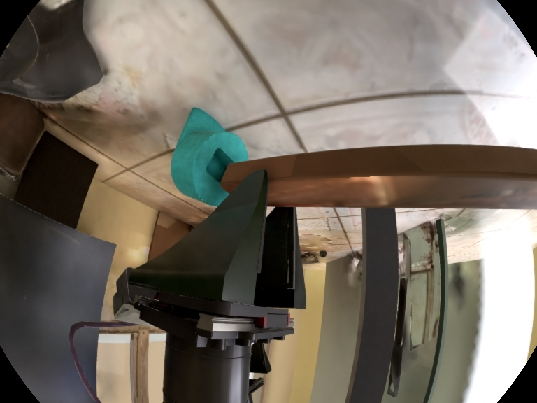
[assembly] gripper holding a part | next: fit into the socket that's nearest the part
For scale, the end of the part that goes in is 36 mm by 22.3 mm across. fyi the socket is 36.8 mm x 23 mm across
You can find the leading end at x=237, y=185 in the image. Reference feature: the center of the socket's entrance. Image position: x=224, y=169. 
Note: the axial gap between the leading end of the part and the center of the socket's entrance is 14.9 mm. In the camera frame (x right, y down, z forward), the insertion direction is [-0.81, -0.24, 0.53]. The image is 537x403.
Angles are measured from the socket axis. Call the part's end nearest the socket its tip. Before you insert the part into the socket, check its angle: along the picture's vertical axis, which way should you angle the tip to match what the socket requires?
Up
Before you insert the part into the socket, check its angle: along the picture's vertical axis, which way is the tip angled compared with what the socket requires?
Down
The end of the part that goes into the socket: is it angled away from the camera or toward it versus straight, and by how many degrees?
Away from the camera, 2°
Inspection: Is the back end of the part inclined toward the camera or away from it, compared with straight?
The back end is inclined 2° toward the camera.
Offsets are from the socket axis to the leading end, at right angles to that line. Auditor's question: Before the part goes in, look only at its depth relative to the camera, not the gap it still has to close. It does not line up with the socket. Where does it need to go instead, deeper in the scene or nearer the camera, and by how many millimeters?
Nearer the camera, 5 mm
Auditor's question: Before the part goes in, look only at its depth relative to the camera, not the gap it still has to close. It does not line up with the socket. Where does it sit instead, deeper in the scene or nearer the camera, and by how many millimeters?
Deeper in the scene, 5 mm
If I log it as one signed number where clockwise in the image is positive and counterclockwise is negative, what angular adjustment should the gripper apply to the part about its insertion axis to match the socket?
-4°
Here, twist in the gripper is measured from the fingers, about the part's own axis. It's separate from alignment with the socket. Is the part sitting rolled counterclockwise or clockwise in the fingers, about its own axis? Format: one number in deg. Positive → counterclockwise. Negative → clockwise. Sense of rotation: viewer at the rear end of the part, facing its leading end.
-1
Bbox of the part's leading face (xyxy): [218, 161, 253, 207]
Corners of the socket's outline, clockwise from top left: x=218, y=146, x=241, y=169, x=230, y=191, x=204, y=170
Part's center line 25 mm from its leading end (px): x=262, y=184
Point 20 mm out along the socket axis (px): x=241, y=173
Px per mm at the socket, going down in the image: 1.2
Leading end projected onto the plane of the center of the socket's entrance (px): x=225, y=182
